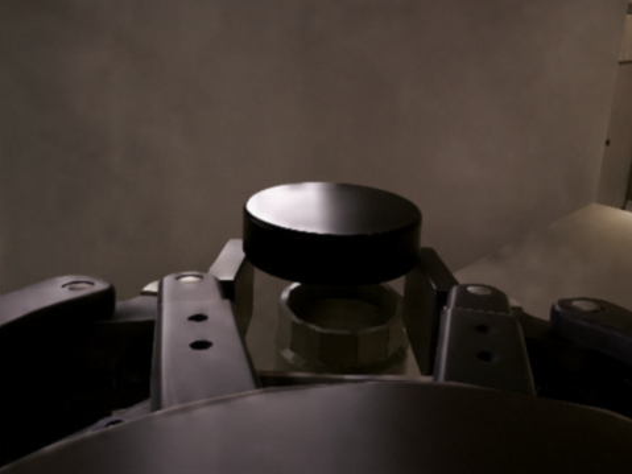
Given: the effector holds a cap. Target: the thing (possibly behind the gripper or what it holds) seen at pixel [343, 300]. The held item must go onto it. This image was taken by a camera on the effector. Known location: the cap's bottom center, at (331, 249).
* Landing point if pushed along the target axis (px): (326, 343)
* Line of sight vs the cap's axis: 68°
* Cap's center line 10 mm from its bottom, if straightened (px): (332, 212)
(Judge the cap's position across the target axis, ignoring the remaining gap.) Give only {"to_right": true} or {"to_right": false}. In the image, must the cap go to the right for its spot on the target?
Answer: {"to_right": true}
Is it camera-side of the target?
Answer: Yes.
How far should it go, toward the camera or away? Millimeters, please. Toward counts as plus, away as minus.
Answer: -24.6 mm
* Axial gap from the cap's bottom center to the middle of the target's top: 27.3 mm
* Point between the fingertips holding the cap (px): (328, 280)
